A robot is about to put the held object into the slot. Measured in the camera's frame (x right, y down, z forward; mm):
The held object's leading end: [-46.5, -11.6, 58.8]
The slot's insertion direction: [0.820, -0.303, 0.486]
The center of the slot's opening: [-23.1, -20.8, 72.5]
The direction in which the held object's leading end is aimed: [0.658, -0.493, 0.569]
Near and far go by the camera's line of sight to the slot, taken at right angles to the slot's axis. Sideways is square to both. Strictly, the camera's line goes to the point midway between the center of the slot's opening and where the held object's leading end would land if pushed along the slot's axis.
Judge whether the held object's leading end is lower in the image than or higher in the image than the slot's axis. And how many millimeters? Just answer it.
lower, 0.5 mm
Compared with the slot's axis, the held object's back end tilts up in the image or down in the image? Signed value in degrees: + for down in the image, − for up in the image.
10
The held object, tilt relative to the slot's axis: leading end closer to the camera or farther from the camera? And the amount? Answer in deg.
farther, 11°
